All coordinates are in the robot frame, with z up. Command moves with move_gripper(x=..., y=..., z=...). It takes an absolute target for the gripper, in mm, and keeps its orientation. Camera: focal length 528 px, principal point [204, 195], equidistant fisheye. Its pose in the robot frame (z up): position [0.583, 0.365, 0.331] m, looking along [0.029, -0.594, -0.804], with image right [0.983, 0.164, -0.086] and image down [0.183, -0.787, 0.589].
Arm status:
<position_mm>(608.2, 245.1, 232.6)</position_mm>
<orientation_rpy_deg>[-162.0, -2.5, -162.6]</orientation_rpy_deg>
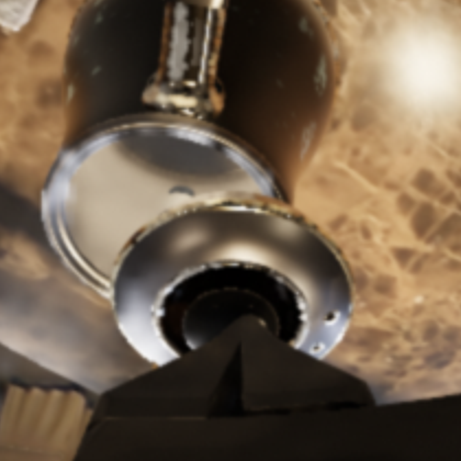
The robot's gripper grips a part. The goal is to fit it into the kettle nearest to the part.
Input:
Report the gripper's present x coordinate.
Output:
608.2
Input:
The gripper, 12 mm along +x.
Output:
move_gripper(x=620.2, y=245.1, z=232.6)
